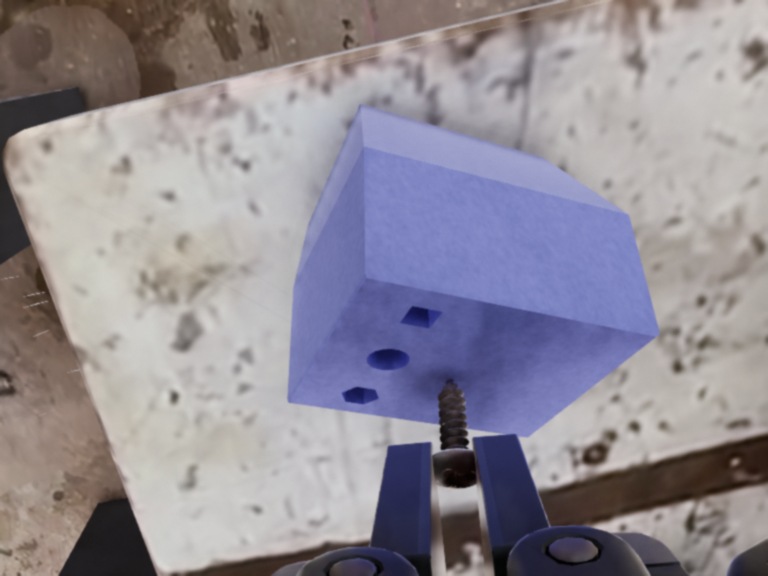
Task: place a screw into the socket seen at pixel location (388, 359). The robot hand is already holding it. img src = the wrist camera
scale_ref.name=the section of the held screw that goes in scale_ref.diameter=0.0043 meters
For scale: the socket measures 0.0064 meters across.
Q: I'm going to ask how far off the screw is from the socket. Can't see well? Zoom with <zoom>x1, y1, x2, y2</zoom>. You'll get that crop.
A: <zoom>340, 330, 570, 560</zoom>
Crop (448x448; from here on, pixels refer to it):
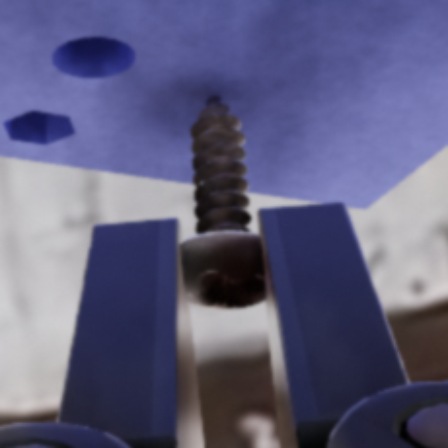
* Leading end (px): x=213, y=99
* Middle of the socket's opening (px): x=93, y=58
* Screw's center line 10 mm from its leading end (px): x=220, y=210
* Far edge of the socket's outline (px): x=96, y=78
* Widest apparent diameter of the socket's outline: 84 px
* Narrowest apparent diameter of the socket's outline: 41 px
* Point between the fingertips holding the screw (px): x=232, y=336
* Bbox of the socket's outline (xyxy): [51, 36, 135, 78]
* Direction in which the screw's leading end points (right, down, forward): [0.00, -0.77, 0.63]
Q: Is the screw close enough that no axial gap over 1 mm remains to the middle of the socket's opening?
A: Yes
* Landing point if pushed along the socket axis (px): x=213, y=96
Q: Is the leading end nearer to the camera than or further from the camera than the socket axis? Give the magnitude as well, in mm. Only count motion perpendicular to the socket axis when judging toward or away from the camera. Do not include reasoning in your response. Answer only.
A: 7.3 mm further
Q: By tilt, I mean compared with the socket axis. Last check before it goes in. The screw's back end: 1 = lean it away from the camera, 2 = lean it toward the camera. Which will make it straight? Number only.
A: 1
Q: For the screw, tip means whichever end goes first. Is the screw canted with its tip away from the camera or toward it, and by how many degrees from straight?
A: Tip away from the camera, 4.7°
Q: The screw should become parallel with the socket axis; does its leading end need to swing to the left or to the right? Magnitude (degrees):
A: 1.0° left
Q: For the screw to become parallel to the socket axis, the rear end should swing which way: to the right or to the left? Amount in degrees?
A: 1.0° right
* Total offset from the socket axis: 11.8 mm
